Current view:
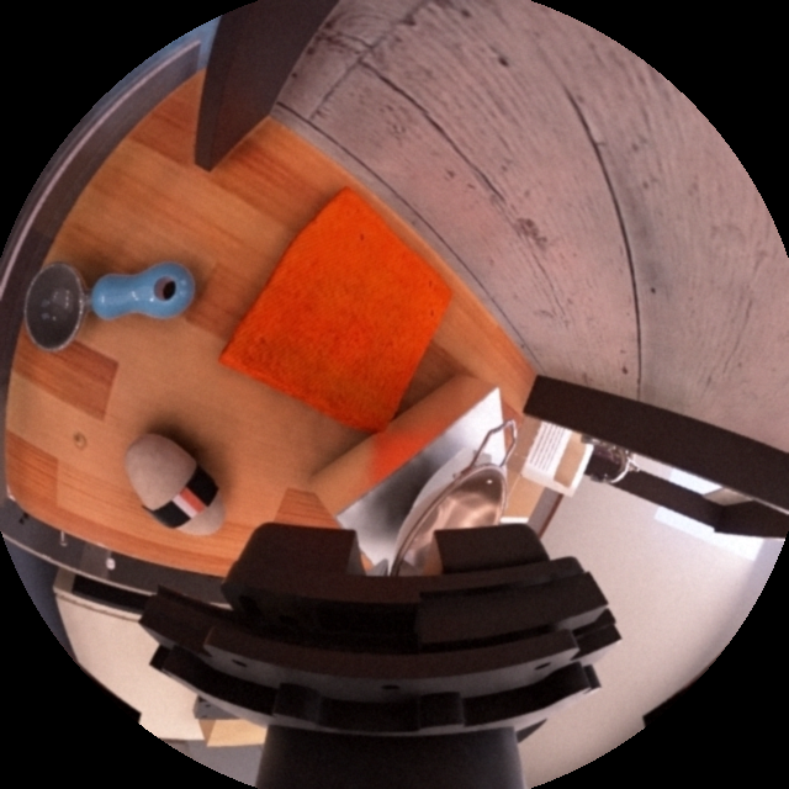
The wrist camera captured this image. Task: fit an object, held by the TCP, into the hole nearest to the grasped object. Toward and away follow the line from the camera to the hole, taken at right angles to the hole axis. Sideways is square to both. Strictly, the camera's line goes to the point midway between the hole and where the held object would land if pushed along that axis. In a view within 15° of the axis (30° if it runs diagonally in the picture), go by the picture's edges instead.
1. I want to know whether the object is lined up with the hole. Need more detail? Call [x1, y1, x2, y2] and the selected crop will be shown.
[210, 350, 510, 650]
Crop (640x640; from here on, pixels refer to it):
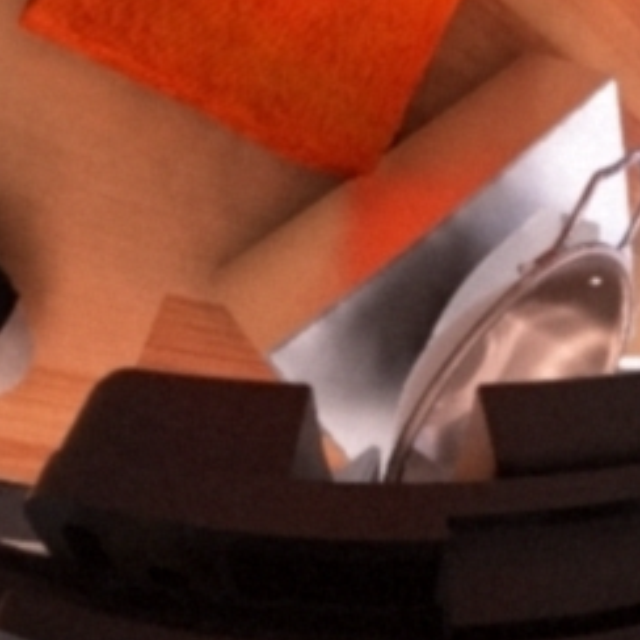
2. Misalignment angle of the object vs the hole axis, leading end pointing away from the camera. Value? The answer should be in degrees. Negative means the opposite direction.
-1
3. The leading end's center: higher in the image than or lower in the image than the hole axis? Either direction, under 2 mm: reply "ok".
lower
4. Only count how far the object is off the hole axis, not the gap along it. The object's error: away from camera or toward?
Toward the camera.
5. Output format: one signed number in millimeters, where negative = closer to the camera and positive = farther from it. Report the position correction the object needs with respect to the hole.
24.8
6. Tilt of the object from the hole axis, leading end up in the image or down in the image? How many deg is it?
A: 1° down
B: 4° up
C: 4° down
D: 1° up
C
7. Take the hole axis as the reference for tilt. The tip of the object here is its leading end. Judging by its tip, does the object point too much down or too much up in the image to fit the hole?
down
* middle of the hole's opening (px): (518, 332)
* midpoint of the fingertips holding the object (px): (389, 457)
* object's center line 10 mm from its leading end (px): (479, 381)
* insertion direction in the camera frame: [-0.58, -0.24, 0.78]
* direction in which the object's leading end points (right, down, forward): [-0.63, -0.21, 0.75]
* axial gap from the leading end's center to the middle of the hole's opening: 3.8 mm
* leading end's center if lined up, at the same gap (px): (526, 337)
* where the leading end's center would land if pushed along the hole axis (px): (447, 358)
